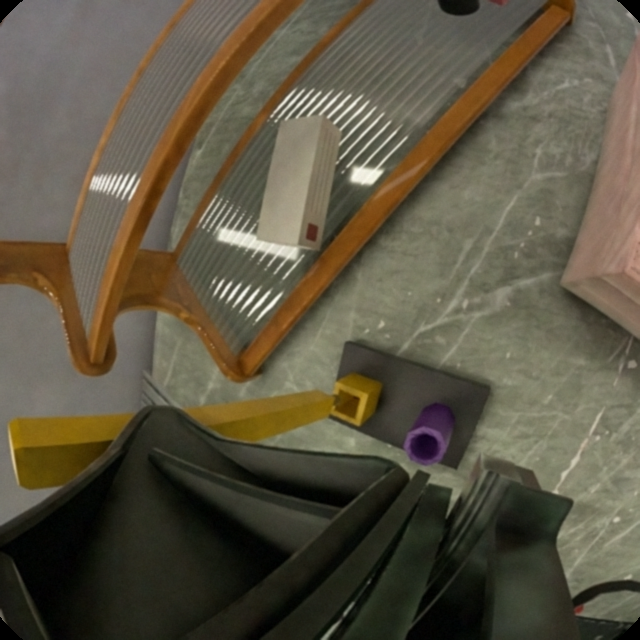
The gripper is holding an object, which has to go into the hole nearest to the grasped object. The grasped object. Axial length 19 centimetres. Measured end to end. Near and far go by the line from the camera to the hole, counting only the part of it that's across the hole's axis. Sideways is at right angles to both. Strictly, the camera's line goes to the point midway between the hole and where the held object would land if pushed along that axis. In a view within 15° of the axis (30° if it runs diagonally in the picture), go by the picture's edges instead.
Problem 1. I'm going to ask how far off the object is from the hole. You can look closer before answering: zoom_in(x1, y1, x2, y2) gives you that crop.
zoom_in(300, 340, 400, 440)
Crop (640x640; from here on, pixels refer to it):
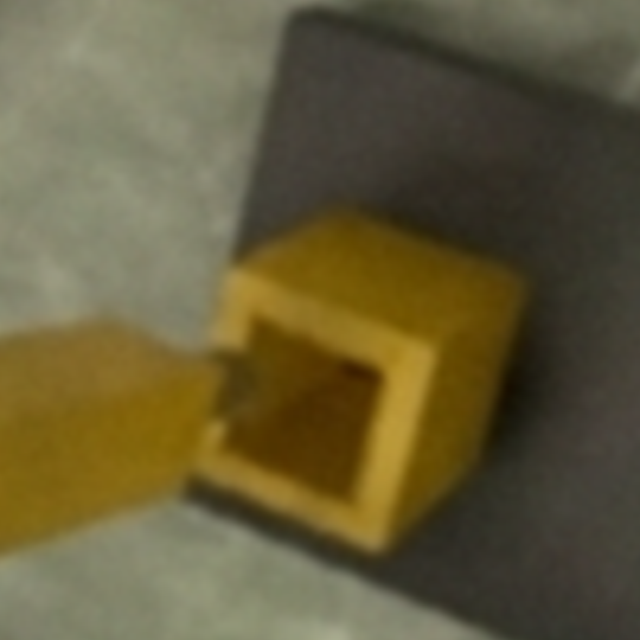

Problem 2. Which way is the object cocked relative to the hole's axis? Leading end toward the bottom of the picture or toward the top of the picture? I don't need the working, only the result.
Down

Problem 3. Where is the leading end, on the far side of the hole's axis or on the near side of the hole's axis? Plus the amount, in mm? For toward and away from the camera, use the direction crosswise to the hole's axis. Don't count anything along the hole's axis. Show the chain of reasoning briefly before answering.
Leading end at (238, 379), hole at (304, 410)
Gap along the axis ≈ 2.7 mm
Pushed straight in, it lands at (249, 372)
Its miss has a component of 23.7 px to the far side
Scale that way ≈ 7.64 px/mm
Offset = 23.7 / 7.64 = 3.1 mm
So: Far side, 3.1 mm

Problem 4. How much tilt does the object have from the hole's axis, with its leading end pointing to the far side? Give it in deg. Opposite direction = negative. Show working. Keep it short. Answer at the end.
If it were straight, the object would be seen about 33° from end-on
It's seen about 26° from end-on
Its tail end leans 33 - 26 = 7° to the near side, so its leading end points to the far side
So: 7

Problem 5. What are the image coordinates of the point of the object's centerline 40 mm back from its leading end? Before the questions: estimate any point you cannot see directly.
(55, 428)

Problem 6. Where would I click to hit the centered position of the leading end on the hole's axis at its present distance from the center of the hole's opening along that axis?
(293, 418)

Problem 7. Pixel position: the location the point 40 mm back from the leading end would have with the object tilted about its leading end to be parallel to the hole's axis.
(41, 498)
